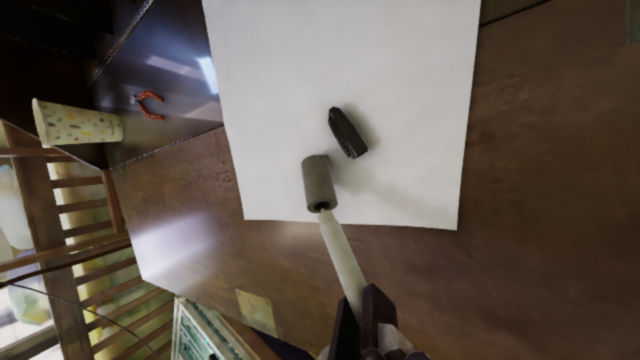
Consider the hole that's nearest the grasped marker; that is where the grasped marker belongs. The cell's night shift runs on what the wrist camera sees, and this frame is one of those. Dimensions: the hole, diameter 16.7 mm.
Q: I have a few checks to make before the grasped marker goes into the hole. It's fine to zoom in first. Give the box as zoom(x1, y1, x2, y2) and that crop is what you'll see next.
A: zoom(290, 190, 390, 290)
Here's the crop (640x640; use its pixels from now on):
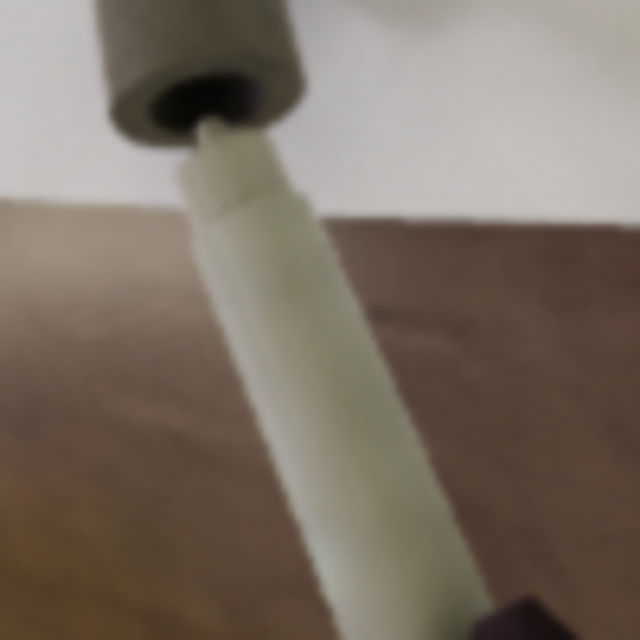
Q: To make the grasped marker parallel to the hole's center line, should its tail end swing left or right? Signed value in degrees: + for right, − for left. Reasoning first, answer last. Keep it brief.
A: Leading end at (206,118)
50 mm back along its center line: (365,498)
If it were straight, that would be at (285,525)
The difference has a component of 83.7 px right
At about 9.15 px/mm, that's 83.7 / 9.15 = 9.1 mm
Its tail end leans asin(9.1 / 50) = 10° that way, so its leading end points left
So: -10
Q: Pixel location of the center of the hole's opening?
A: (208,104)
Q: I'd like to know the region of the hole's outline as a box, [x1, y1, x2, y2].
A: [148, 73, 269, 133]
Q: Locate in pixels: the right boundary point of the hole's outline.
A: (269,92)
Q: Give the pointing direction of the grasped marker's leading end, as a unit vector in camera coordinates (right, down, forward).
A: [-0.34, -0.75, 0.57]
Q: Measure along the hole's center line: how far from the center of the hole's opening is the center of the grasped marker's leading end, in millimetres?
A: 3.2 mm
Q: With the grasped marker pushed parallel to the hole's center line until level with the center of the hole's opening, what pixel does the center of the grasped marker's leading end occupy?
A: (202,97)
